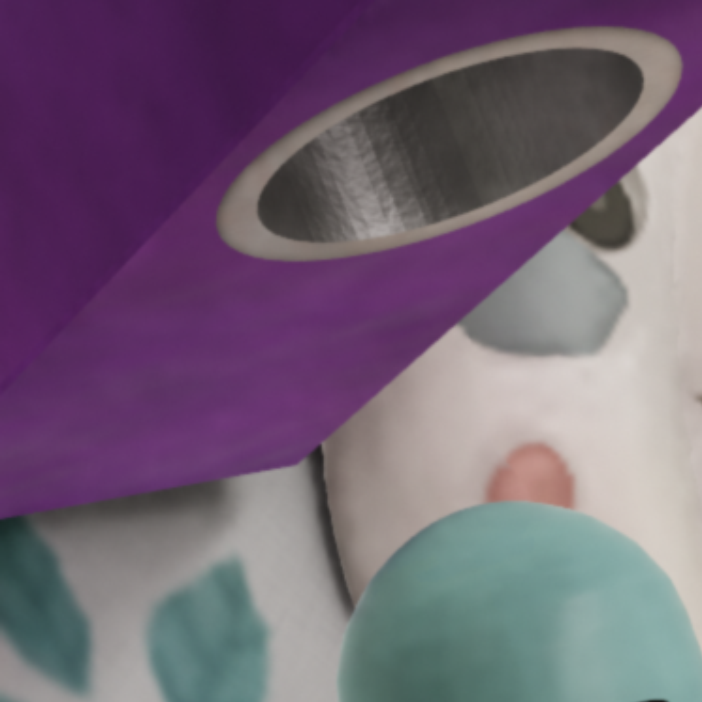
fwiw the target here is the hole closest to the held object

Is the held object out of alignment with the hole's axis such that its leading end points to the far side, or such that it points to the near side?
Near side
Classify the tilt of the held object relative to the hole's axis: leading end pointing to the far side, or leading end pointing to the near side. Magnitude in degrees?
Near side, 6°
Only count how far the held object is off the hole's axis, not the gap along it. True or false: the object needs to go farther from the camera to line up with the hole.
True
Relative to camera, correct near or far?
Far
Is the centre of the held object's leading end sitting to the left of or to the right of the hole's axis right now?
Left
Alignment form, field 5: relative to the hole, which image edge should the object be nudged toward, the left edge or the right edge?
Right edge
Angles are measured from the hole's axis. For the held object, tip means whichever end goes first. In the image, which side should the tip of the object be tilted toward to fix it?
Left
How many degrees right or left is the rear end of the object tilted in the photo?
4° left.
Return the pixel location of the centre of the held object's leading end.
(465,509)
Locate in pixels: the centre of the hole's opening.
(453,148)
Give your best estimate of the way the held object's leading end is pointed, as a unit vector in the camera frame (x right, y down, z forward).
[-0.31, -0.94, 0.16]
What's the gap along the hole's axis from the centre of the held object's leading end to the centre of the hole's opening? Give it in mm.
33 mm
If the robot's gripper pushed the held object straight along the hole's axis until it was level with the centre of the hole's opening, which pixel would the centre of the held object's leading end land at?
(339,188)
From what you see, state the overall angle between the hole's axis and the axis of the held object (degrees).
7°
